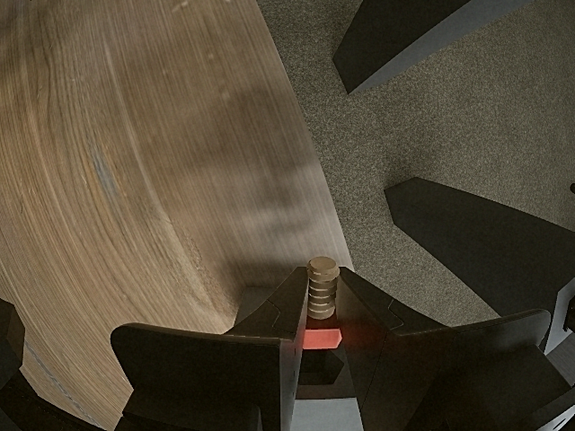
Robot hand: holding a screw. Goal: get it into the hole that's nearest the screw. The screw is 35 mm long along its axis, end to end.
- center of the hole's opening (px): (314, 364)
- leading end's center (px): (317, 329)
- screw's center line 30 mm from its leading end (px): (322, 274)
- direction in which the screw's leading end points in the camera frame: [-0.01, 0.93, 0.37]
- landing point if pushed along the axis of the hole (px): (312, 367)
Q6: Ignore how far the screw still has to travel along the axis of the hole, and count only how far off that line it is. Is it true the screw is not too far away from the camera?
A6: Yes
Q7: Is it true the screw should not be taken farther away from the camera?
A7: No
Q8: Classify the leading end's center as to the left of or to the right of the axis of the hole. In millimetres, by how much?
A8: left, 0.5 mm
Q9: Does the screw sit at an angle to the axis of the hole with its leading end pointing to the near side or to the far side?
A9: far side
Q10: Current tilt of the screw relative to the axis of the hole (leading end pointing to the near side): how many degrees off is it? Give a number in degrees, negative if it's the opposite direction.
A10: -7.2
